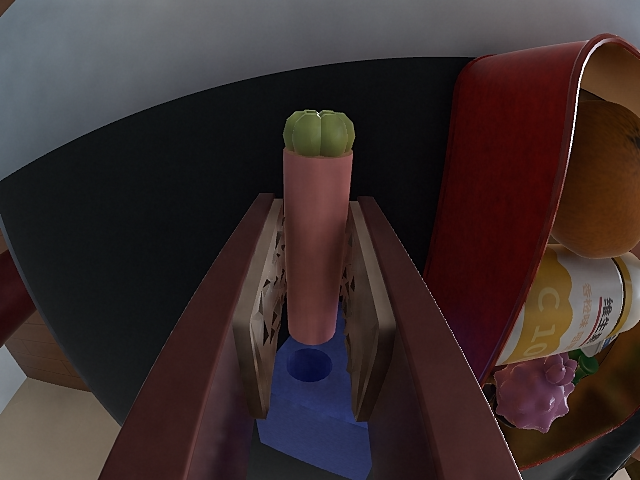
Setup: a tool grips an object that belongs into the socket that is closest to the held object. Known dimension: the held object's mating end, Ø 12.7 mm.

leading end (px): (311, 331)
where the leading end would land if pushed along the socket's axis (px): (310, 365)
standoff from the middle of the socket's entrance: 14.0 mm
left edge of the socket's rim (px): (285, 363)
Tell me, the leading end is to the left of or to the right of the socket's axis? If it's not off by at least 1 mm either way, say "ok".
ok
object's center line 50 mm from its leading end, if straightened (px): (321, 135)
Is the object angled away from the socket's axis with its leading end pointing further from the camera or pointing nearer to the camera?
further
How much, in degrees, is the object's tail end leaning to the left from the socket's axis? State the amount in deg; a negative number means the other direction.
0
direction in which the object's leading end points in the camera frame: [-0.04, 0.86, 0.50]
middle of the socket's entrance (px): (309, 364)
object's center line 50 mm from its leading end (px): (318, 139)
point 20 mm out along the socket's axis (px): (311, 312)
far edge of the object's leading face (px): (312, 315)
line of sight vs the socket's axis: 42 degrees
